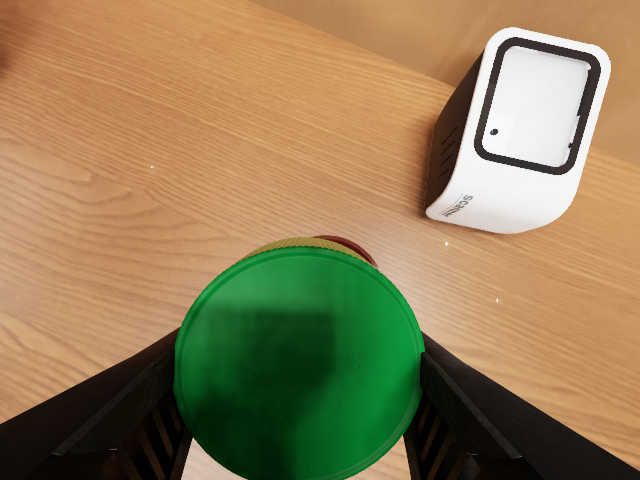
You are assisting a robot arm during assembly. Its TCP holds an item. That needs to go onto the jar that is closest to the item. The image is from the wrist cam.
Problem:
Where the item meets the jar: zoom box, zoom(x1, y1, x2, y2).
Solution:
zoom(130, 160, 450, 480)
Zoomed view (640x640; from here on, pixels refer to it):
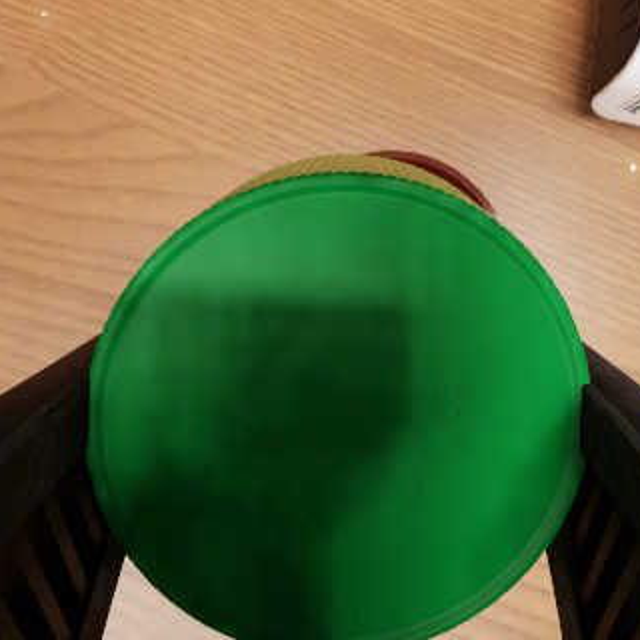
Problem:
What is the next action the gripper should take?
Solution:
Tilt the item's tail end 19.1 degrees toward the top of the picture, pivoting on its leading end. Move the item 11.0 mm to the right and 14.6 mm toward the top of the picture. Then push it straight on.
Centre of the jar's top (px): (394, 266)
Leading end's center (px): (347, 342)
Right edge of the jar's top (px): (513, 266)
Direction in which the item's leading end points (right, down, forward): [-0.05, -0.08, 1.00]
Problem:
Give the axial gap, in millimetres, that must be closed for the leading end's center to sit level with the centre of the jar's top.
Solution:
Hard to tell when looking along the axis: about 21 to 34 mm. A side view would settle it.
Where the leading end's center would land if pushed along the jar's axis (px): (347, 329)
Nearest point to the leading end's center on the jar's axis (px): (407, 259)
